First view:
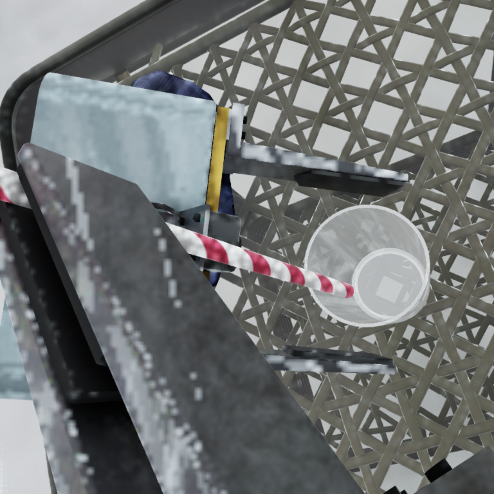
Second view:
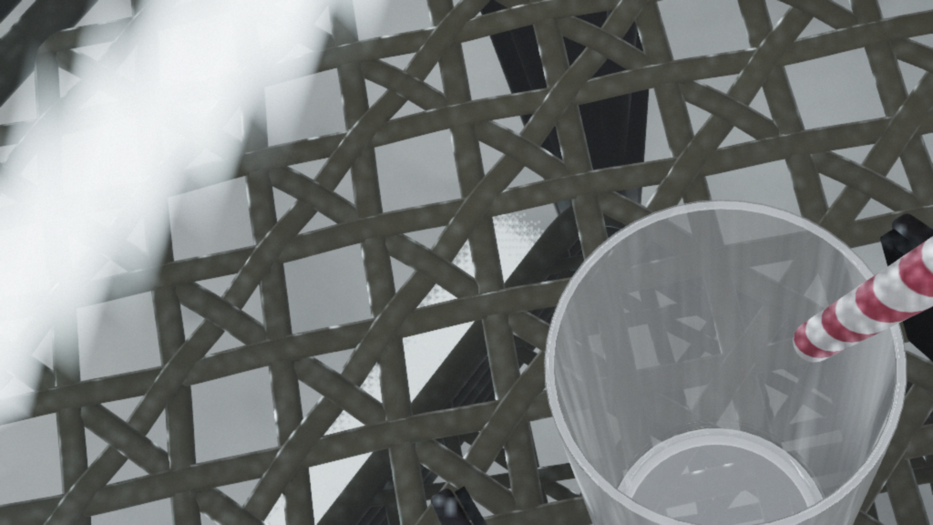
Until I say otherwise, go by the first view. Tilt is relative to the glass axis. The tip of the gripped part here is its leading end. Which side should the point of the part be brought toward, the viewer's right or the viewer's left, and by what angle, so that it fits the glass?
The viewer's left, 15°

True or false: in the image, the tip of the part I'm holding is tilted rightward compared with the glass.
True

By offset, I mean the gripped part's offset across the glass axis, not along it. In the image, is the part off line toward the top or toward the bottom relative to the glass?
Toward the bottom

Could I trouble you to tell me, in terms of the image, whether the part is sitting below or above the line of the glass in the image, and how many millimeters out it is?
Below, 12.3 mm

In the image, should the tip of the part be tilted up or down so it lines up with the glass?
up

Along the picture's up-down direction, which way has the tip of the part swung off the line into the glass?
Downward

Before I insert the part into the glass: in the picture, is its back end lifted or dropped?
Lifted

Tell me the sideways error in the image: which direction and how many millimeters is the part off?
Left, 7.5 mm

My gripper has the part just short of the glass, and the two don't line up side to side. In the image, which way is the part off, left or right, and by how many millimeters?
Left, 7.5 mm
